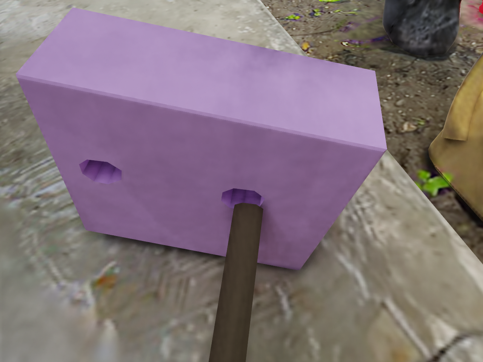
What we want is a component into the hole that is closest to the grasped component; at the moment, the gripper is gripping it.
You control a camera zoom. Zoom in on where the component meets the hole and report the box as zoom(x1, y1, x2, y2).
zoom(170, 170, 340, 340)
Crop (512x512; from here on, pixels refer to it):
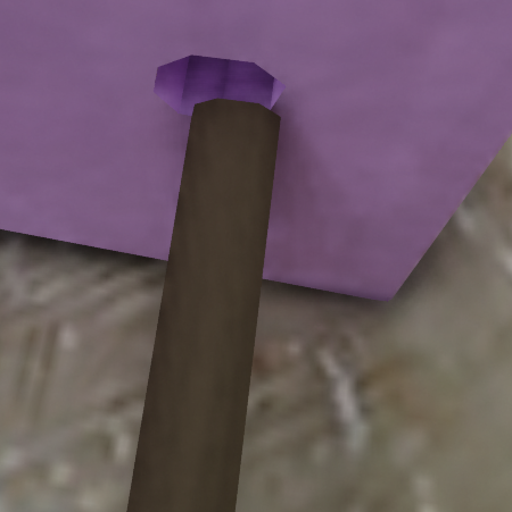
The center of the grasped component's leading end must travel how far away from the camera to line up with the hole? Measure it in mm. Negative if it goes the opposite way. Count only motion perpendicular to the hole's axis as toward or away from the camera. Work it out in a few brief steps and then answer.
Leading end at (235, 117), hole at (218, 89)
Gap along the axis ≈ 2.7 mm
Pushed straight in, it lands at (237, 100)
Its miss has a component of 7.6 px further from the camera
Scale that way ≈ 4.12 px/mm
Offset = 7.6 / 4.12 = 1.8 mm
Answer: -1.8
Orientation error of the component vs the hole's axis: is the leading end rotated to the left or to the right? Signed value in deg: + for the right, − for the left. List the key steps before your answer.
Leading end at (235, 117)
30 mm back along its center line: (204, 339)
If it were straight, that would be at (203, 333)
The difference has a component of 1.9 px to the right
At about 8.56 px/mm, that's 1.9 / 8.56 = 0.2 mm
Its back end leans asin(0.2 / 30) = 0° that way
Answer: 0
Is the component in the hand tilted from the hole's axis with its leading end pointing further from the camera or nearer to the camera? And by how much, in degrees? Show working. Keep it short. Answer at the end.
Leading end at (235, 117)
30 mm back along its center line: (204, 339)
If it were straight, that would be at (203, 333)
The difference has a component of 6.0 px further from the camera
At about 3.16 px/mm, that's 6.0 / 3.16 = 1.9 mm
Its back end leans asin(1.9 / 30) = 4° that way, so its leading end points nearer to the camera
Answer: nearer, 4°
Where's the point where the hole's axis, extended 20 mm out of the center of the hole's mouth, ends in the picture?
(196, 224)
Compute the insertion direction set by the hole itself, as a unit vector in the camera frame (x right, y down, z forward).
[0.14, -0.79, 0.60]
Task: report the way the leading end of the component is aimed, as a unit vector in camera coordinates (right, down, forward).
[0.13, -0.83, 0.55]
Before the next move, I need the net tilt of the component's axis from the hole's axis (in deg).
4°
